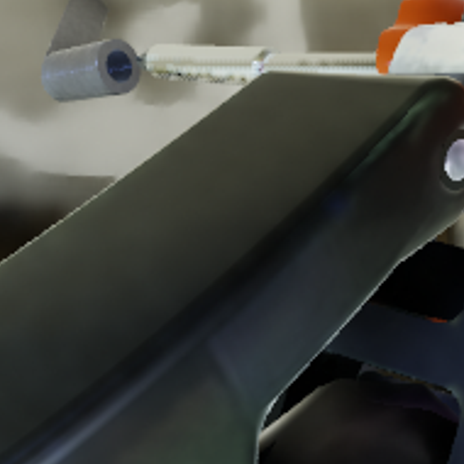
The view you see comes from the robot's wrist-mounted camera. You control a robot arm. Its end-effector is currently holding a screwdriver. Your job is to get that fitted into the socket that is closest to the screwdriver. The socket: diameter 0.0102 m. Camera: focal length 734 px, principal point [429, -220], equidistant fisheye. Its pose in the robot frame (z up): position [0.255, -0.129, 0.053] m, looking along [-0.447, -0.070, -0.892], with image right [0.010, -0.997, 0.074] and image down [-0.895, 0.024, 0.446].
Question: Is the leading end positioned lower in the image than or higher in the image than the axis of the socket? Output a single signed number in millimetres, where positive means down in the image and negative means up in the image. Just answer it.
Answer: -1.0
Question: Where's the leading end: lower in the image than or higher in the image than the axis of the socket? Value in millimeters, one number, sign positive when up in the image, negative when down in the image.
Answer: 1.0
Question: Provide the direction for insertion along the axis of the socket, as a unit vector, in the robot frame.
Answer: [-0.50, 0.84, -0.23]
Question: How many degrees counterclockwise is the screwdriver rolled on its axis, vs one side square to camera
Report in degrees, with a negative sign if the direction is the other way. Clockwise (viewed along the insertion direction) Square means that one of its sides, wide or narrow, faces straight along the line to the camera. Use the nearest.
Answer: 32
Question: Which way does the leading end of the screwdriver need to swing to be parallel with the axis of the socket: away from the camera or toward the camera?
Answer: toward
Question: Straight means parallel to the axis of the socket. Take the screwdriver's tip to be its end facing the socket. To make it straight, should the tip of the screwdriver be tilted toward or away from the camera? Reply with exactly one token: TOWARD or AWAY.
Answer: TOWARD
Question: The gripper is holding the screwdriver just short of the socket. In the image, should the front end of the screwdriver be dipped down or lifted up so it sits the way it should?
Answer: down
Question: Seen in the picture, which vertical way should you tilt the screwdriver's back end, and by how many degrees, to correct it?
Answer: Up, 8°
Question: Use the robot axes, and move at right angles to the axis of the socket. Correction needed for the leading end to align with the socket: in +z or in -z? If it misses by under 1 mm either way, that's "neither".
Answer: -z
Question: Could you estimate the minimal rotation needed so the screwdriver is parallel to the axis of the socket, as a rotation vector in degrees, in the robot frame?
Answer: [11, 6, -1]
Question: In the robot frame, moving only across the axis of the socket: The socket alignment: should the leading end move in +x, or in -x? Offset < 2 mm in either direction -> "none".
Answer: -x
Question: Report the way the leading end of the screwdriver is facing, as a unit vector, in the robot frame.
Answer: [-0.47, 0.77, -0.44]
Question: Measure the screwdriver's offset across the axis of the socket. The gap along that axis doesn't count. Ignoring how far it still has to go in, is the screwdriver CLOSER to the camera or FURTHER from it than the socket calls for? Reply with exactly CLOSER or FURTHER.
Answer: CLOSER
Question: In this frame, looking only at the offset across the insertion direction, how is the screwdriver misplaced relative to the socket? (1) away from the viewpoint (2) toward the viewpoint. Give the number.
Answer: 2
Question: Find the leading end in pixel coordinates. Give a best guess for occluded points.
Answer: [136, 59]
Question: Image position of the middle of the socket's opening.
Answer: [119, 66]
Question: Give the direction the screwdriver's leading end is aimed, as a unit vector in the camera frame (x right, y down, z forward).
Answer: [-0.80, 0.24, 0.55]
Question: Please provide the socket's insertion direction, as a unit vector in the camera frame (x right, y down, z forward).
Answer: [-0.86, 0.36, 0.37]
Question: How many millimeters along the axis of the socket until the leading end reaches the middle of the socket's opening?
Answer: 13.9 mm
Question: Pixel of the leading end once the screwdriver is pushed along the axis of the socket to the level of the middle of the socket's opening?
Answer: [108, 64]
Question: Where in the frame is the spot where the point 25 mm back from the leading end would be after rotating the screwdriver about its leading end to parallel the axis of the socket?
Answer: [193, 47]
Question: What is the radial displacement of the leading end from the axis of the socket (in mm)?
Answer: 4.1 mm
